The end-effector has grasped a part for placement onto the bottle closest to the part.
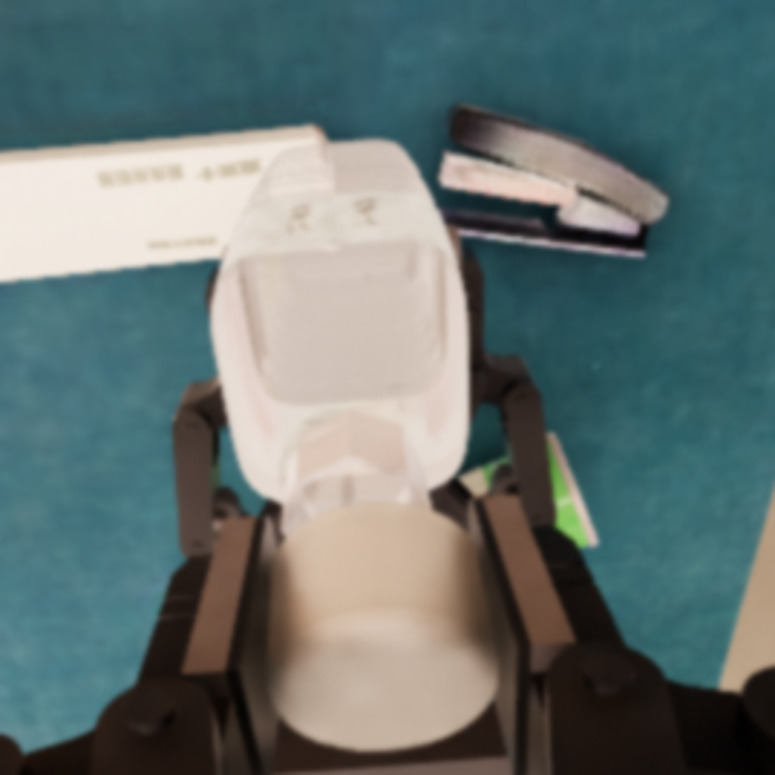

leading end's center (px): (376, 579)
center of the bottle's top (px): (356, 523)
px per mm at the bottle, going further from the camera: 4.8
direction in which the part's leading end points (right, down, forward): [-0.05, -0.73, 0.69]
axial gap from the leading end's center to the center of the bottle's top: 19.3 mm
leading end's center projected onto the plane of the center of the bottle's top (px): (371, 510)
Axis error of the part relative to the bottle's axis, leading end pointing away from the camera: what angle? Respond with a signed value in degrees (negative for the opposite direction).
-10.2
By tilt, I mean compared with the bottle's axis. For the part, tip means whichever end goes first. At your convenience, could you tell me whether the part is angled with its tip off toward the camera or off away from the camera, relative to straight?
Toward
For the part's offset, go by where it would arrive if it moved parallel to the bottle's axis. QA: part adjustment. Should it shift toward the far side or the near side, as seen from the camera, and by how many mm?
Far side, 2.6 mm
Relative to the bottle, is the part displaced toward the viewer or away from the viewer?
Toward the viewer
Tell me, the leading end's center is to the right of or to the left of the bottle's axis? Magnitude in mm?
2.7 mm right
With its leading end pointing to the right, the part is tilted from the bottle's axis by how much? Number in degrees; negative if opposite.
-0.5
